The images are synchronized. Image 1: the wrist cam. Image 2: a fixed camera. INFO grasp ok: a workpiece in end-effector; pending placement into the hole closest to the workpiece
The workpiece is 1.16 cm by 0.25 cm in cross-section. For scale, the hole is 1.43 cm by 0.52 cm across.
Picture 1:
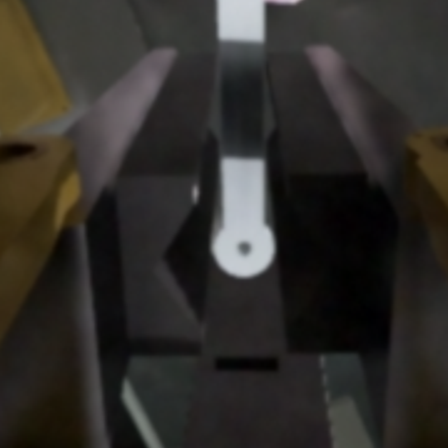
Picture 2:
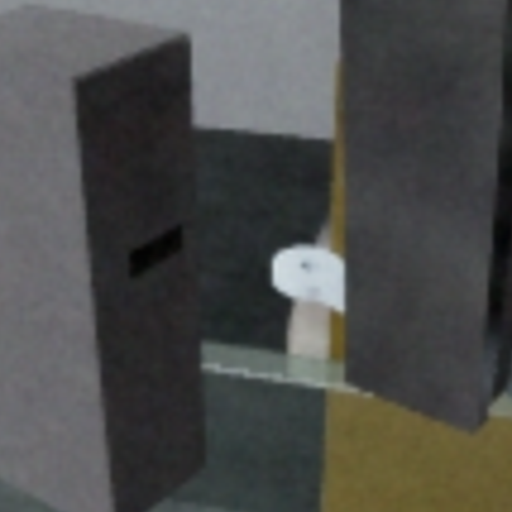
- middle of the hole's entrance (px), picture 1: x=246, y=363
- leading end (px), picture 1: x=244, y=273
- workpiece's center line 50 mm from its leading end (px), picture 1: x=241, y=18
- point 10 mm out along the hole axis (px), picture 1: x=246, y=325
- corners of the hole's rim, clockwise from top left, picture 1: x=215, y=356, x=278, y=357, x=278, y=371, x=213, y=370
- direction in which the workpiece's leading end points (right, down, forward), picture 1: [0.02, 0.97, 0.24]
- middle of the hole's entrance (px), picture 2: x=156, y=251
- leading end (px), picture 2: x=279, y=258
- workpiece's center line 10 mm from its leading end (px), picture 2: x=330, y=283
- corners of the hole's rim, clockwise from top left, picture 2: x=129, y=253, x=182, y=223, x=183, y=248, x=130, y=279
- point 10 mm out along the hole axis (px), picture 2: x=201, y=266
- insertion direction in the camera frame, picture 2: [-0.79, -0.34, 0.51]
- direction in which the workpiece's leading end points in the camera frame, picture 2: [-0.79, -0.45, 0.43]
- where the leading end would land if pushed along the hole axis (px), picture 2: x=155, y=218
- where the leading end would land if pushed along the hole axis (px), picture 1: x=245, y=381
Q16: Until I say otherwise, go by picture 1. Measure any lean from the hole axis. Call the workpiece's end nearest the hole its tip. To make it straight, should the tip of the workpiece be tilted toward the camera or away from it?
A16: The tip should be tilted 8° away from the camera.
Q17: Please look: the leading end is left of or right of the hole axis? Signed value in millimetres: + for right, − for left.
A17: -0.3
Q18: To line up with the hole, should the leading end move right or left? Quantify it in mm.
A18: right, 0.3 mm
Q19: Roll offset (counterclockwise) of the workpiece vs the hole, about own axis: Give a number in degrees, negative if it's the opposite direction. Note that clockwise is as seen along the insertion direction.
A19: 1
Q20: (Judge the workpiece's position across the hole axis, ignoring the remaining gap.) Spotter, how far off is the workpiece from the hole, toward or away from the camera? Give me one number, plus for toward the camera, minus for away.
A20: +6.3 mm
